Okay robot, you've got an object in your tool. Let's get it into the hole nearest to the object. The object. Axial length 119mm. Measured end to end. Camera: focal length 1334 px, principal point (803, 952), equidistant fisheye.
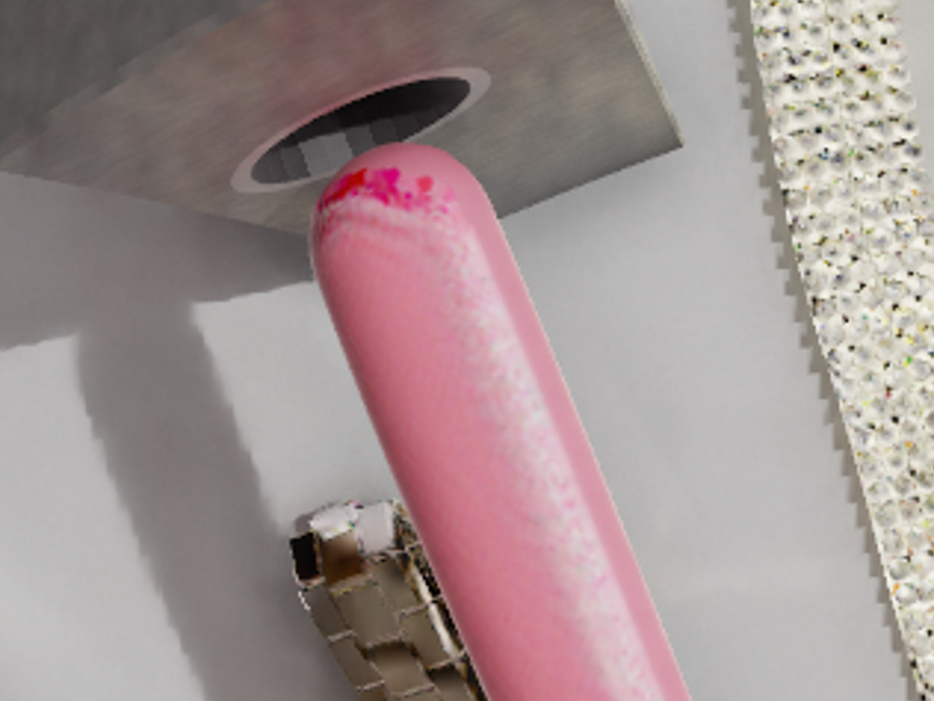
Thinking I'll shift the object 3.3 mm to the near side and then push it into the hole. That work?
Yes. It's already straight, so go ahead.
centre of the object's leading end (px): (367, 153)
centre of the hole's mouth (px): (360, 131)
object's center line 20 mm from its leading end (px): (471, 405)
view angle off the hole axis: 73°
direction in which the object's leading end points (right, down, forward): [-0.35, -0.86, -0.37]
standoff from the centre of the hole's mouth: 0.9 mm
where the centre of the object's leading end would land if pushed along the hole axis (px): (363, 143)
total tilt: 2°
